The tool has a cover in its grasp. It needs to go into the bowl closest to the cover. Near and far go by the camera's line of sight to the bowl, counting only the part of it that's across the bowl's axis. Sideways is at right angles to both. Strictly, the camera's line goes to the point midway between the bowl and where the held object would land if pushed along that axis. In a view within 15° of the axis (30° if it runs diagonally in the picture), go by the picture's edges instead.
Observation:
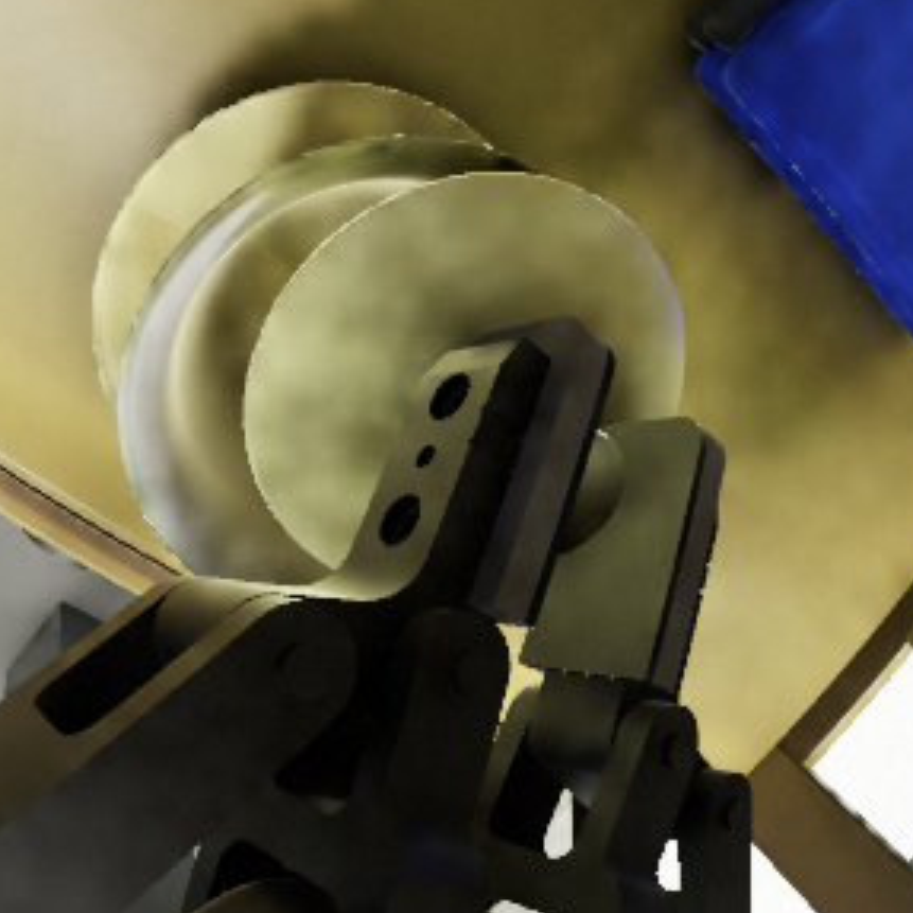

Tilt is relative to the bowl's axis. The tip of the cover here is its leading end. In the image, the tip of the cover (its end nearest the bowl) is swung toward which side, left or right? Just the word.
right
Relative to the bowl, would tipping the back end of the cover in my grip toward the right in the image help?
Yes
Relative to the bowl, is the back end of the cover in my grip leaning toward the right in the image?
No
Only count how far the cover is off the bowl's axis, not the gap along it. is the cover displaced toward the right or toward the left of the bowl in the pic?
toward the right
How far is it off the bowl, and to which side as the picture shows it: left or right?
11.6 mm to the right
